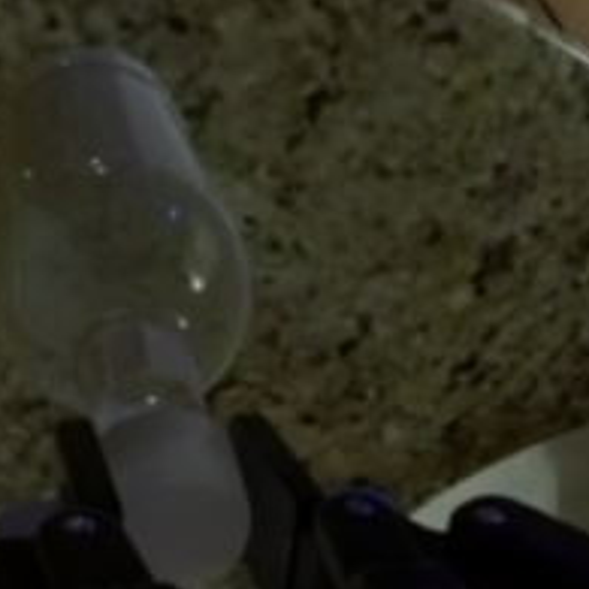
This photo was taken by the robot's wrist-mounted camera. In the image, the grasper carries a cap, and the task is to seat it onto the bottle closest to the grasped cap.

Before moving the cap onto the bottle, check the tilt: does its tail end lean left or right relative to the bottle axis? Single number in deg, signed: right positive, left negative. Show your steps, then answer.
Leading end at [159, 468]
10 mm back along its center line: [167, 506]
If it were straight, that would be at [166, 505]
The difference has a component of 0.9 px right
At about 5.73 px/mm, that's 0.9 / 5.73 = 0.2 mm
Its tail end leans asin(0.2 / 10) = 1° that way, so its leading end points left
Answer: +1
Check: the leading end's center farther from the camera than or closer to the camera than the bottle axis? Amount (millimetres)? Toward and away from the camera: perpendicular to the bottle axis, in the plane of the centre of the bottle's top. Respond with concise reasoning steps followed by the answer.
Leading end at [159, 468], bottle at [149, 416]
Gap along the axis ≈ 12.9 mm
Pushed straight on, it lands at [150, 424]
Its miss has a component of 8.3 px farther from the camera
Scale that way ≈ 4.08 px/mm
Offset = 8.3 / 4.08 = 2.0 mm
Answer: Farther, 2.0 mm
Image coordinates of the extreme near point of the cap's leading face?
[147, 409]
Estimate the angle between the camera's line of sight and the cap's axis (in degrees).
43 degrees
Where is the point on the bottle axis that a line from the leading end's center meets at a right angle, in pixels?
[158, 459]
